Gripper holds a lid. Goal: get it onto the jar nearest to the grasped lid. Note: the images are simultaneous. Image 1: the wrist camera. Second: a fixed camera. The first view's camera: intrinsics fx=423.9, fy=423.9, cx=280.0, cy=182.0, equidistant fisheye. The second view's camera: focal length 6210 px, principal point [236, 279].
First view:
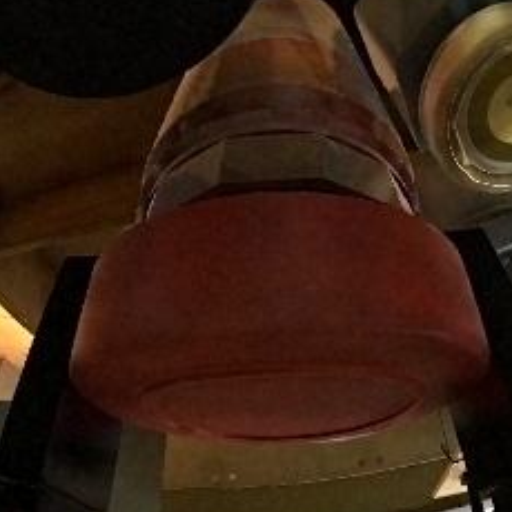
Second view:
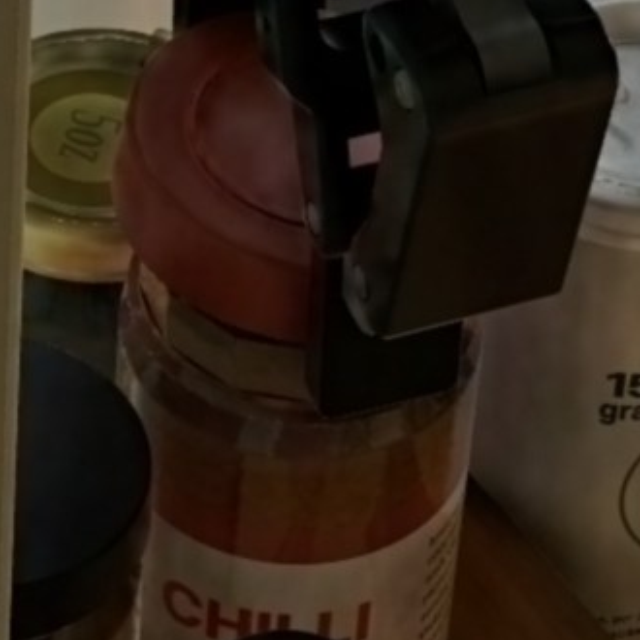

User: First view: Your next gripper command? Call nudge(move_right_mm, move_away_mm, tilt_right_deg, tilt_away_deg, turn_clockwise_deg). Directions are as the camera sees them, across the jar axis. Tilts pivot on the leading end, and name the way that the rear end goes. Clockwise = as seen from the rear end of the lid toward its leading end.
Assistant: nudge(0.4, 2.2, 0, -8, 0)
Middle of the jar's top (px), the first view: [281, 299]
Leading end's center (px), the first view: [279, 317]
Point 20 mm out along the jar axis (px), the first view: [285, 416]
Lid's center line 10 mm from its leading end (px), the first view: [281, 380]
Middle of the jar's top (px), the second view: [309, 225]
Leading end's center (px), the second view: [297, 207]
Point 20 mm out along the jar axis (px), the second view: [316, 131]
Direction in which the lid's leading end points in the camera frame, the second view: [-0.18, 0.69, 0.70]
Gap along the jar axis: 5.0 mm
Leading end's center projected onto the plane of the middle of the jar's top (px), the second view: [296, 230]
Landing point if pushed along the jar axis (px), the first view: [278, 291]
